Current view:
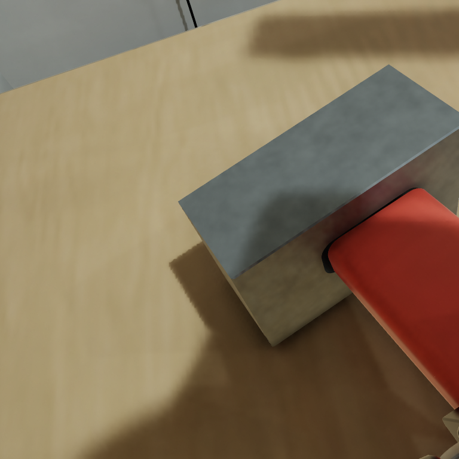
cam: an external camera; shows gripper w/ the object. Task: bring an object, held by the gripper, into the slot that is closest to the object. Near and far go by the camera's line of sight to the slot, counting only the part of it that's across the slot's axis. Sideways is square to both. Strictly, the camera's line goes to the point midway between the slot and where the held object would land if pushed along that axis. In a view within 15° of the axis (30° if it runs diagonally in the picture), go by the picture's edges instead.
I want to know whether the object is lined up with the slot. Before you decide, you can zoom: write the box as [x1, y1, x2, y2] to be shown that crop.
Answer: [209, 120, 459, 370]
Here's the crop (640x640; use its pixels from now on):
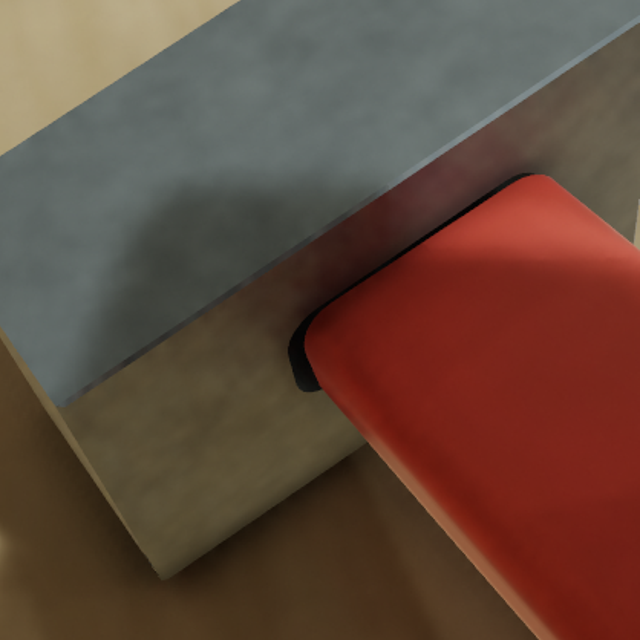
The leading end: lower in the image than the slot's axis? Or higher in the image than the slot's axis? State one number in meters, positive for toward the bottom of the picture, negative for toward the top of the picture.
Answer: -0.0018
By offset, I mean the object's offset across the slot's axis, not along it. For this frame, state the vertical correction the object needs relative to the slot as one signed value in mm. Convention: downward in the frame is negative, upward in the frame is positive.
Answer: -1.8 mm
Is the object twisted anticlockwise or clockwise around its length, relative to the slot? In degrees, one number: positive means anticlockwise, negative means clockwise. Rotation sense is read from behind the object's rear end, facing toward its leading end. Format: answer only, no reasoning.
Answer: 3
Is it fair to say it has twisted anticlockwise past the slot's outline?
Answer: Yes
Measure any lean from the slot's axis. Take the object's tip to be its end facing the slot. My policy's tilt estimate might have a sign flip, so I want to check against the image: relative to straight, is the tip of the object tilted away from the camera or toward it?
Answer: The tip is tilted away from the camera.
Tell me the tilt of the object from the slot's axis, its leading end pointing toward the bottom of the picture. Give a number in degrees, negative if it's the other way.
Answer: 0
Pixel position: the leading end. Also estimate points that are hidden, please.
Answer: (434, 285)
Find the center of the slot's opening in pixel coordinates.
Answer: (417, 285)
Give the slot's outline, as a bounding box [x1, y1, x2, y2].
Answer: [287, 173, 540, 392]
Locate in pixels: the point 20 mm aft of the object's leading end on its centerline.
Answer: (523, 372)
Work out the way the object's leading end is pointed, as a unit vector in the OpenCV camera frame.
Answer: [-0.40, -0.58, 0.71]
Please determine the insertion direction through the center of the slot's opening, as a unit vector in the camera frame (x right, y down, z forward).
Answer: [-0.48, -0.64, 0.60]
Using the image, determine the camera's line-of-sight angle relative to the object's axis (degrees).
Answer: 55
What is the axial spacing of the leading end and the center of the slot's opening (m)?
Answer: 0.0022
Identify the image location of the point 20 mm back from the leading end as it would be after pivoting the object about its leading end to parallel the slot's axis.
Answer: (530, 380)
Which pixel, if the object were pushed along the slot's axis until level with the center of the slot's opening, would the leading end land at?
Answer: (424, 275)
